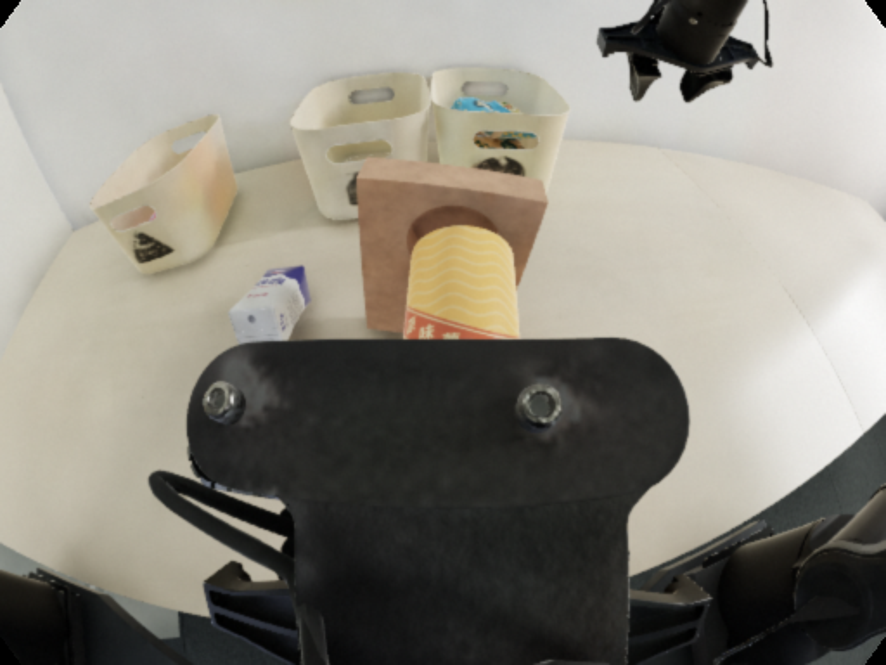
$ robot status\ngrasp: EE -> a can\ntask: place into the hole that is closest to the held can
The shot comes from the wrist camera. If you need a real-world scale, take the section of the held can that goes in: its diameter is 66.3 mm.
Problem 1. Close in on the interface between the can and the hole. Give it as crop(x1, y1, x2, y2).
crop(360, 120, 600, 360)
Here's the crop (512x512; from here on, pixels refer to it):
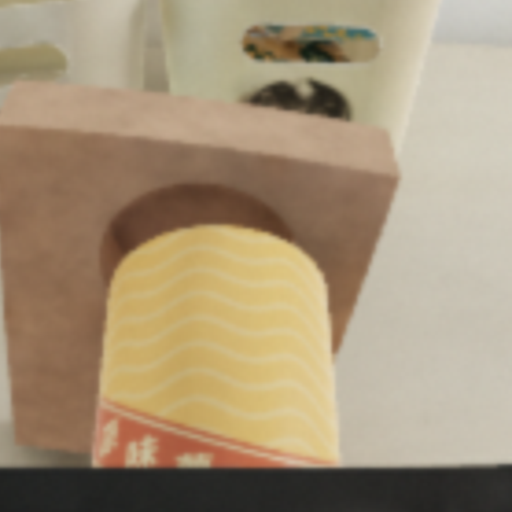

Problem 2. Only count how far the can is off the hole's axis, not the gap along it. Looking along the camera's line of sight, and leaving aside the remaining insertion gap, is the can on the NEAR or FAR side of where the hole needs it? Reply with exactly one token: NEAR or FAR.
NEAR

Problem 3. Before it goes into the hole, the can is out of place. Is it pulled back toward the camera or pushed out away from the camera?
Pulled back

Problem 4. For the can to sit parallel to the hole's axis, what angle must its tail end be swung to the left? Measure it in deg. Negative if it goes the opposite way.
+2

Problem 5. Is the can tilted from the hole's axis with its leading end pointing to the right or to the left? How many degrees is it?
2 degrees left

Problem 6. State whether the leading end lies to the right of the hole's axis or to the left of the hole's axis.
right

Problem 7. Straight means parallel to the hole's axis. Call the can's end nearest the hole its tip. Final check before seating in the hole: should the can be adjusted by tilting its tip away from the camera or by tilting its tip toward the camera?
It should be adjusted by tilting its tip 9° away from the camera.

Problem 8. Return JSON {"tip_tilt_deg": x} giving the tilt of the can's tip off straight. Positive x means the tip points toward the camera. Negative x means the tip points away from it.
{"tip_tilt_deg": 9}
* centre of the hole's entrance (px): (199, 266)
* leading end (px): (217, 300)
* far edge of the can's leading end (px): (212, 360)
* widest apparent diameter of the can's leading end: 217 px
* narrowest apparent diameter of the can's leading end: 135 px
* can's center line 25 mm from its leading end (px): (217, 368)
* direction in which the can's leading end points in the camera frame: [0.04, -0.89, 0.46]
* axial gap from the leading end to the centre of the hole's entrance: 24.2 mm
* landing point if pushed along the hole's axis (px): (220, 251)
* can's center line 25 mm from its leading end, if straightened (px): (215, 359)
